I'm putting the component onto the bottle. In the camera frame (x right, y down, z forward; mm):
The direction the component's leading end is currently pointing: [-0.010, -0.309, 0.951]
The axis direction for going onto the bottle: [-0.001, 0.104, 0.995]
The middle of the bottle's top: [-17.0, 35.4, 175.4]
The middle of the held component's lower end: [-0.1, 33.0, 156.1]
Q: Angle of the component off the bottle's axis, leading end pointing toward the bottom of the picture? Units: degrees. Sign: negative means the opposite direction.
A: -24
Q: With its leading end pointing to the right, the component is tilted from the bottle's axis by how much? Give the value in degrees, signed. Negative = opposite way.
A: -1
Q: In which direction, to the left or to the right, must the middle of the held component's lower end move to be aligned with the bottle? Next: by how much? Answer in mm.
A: 17.0 mm left
